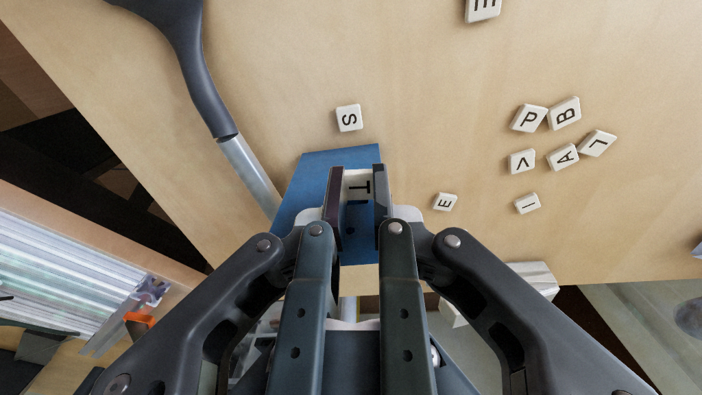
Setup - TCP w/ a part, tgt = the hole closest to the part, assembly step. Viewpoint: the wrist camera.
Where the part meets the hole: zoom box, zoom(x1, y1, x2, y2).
zoom(310, 140, 420, 250)
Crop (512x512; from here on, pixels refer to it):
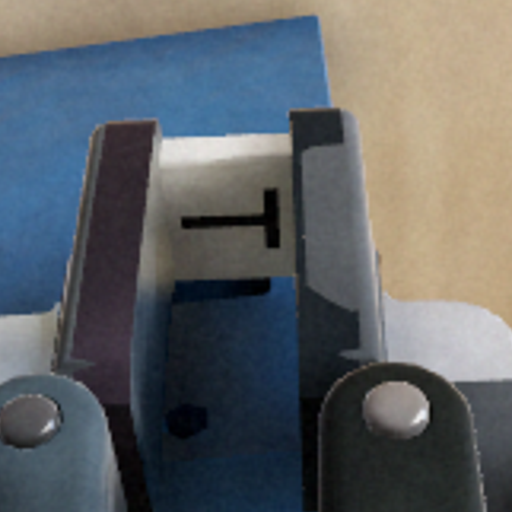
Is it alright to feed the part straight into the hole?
No. Swing the part's rear end 4 deg left and 6 deg away from the camera, pivoting on its leading end. Move the part 5.7 mm left and 3.8 mm away from the camera. Then slide it straight in.
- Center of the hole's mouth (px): (191, 288)
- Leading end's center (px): (234, 270)
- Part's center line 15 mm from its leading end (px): (227, 173)
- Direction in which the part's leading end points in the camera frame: [0.08, 0.73, 0.68]
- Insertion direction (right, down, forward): [0.16, 0.78, 0.60]
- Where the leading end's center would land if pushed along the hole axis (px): (239, 298)
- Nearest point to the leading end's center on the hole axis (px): (186, 260)
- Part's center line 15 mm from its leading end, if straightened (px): (216, 167)
